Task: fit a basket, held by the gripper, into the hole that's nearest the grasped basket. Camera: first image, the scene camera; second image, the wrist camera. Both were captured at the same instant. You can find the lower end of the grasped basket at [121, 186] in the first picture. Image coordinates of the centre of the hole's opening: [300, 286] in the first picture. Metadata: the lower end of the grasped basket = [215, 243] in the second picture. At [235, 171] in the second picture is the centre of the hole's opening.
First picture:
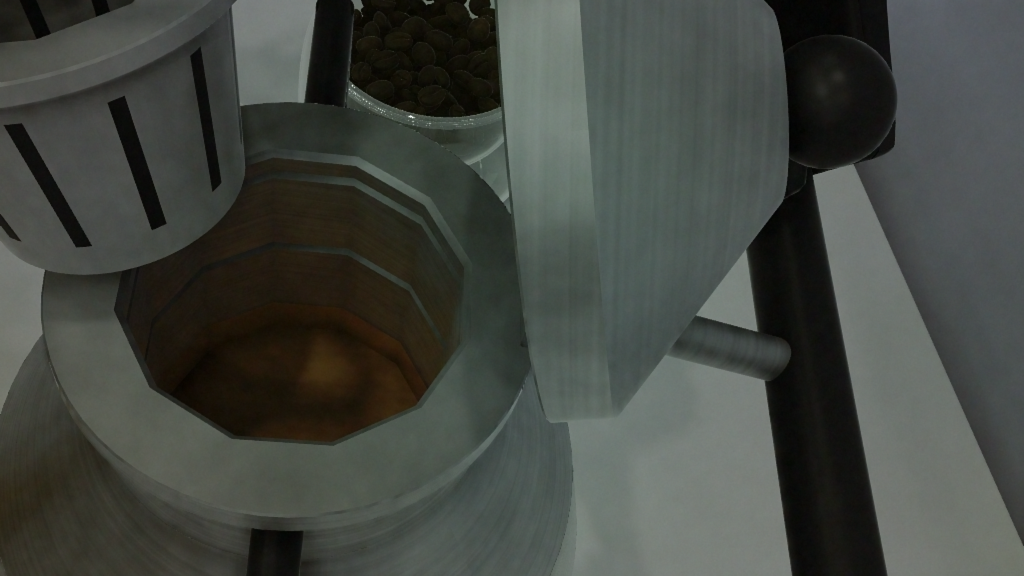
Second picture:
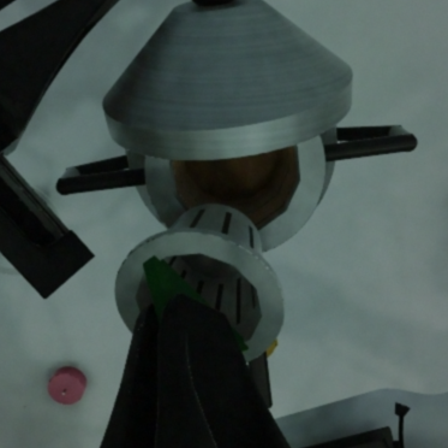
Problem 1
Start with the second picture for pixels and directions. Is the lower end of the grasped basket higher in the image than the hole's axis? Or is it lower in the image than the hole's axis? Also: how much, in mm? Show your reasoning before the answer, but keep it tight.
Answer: Leading end at [215, 243], hole at [235, 171]
Gap along the axis ≈ 4.8 mm
Pushed straight in, it lands at [216, 239]
Its miss has a component of 67.7 px toward the bottom of the picture
Scale that way ≈ 2.55 px/mm
Offset = 67.7 / 2.55 = 26.5 mm
=> lower, 26.5 mm
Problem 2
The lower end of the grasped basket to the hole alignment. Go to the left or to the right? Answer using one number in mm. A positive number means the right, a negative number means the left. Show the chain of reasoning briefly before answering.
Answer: Leading end at [215, 243], hole at [235, 171]
Gap along the axis ≈ 4.8 mm
Pushed straight in, it lands at [216, 239]
Its miss has a component of 18.9 px to the left
Scale that way ≈ 2.62 px/mm
Offset = 18.9 / 2.62 = 7.2 mm
=> 7.2
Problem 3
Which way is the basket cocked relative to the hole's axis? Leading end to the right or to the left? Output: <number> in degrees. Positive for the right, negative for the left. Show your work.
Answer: Leading end at [215, 243]
30 mm back along its center line: [201, 292]
If it were straight, that would be at [215, 273]
The difference has a component of 13.5 px to the left
At about 3.11 px/mm, that's 13.5 / 3.11 = 4.3 mm
Its tail end leans asin(4.3 / 30) = 8° that way, so its leading end points to the right
=> 8
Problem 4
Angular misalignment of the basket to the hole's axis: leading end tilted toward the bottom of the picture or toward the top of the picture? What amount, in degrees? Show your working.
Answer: Leading end at [215, 243]
30 mm back along its center line: [201, 292]
If it were straight, that would be at [215, 273]
The difference has a component of 20.7 px toward the bottom of the picture
At about 2.89 px/mm, that's 20.7 / 2.89 = 7.2 mm
Its tail end leans asin(7.2 / 30) = 14° that way, so its leading end points toward the top of the picture
=> up, 14 deg
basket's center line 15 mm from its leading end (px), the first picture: [86, 99]
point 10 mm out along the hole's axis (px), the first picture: [302, 245]
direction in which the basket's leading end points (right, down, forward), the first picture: [0.05, 0.68, 0.73]
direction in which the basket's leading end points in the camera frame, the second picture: [0.15, -0.48, 0.86]
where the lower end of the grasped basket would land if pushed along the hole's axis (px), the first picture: [125, 207]
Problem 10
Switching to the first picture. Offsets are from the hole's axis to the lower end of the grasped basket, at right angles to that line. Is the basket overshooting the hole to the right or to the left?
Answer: left
